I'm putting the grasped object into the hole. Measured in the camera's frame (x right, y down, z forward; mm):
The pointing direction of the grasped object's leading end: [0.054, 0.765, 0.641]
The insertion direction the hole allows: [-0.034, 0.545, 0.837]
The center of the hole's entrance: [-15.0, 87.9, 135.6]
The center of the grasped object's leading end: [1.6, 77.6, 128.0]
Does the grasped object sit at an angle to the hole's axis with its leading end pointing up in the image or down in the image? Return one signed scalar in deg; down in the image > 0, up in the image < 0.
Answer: 17
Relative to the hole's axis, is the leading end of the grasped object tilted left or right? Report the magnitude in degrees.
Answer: Right, 5°
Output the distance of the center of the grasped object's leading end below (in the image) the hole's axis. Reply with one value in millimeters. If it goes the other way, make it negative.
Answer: -4.5
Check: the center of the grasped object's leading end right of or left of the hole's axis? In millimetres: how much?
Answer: Right, 16.2 mm
